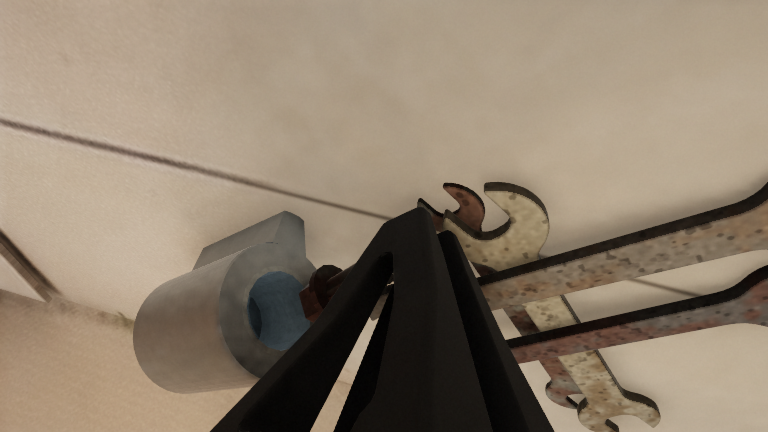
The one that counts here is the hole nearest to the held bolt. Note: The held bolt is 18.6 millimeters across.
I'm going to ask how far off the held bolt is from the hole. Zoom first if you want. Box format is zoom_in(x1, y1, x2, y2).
zoom_in(200, 210, 400, 410)
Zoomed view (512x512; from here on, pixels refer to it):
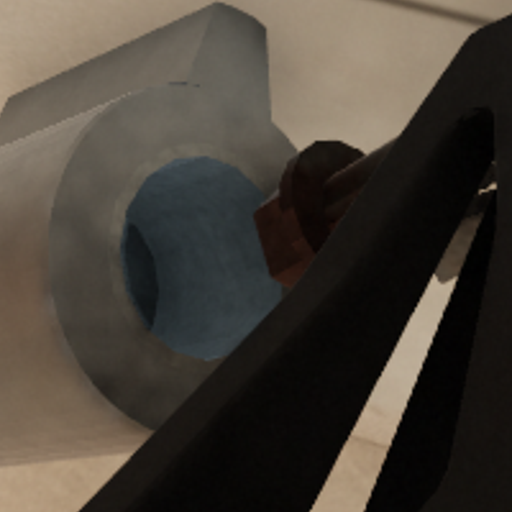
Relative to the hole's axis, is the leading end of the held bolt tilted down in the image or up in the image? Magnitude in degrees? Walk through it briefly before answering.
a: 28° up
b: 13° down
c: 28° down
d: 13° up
Leading end at (301, 244)
10 mm back along its center line: (359, 210)
If it were straight, that would be at (360, 229)
The difference has a component of 19.0 px up in the image
At about 8.83 px/mm, that's 19.0 / 8.83 = 2.2 mm
Its rear end leans asin(2.2 / 10) = 13° that way, so its leading end points down in the image
Final answer: b
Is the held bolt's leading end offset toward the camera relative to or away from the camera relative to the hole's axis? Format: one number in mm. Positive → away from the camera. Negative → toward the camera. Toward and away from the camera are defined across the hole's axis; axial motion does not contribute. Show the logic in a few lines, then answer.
Leading end at (301, 244), hole at (207, 255)
Gap along the axis ≈ 2.5 mm
Pushed straight in, it lands at (287, 247)
Its miss has a component of 79.8 px away from the camera
Scale that way ≈ 6.71 px/mm
Offset = 79.8 / 6.71 = 11.9 mm
Final answer: 11.9
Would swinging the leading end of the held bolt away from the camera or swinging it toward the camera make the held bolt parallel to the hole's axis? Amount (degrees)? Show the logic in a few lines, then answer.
Leading end at (301, 244)
10 mm back along its center line: (359, 210)
If it were straight, that would be at (360, 229)
The difference has a component of 5.3 px away from the camera
At about 6.16 px/mm, that's 5.3 / 6.16 = 0.9 mm
Its rear end leans asin(0.9 / 10) = 5° that way, so its leading end points toward the camera
Final answer: 5° away
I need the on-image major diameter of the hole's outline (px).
204
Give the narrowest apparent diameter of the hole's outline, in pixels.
162
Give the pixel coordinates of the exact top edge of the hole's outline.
(185, 155)
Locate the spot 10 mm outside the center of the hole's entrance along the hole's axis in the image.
(265, 239)
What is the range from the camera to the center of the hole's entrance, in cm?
14.1 cm
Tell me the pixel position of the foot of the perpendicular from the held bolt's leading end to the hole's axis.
(221, 251)
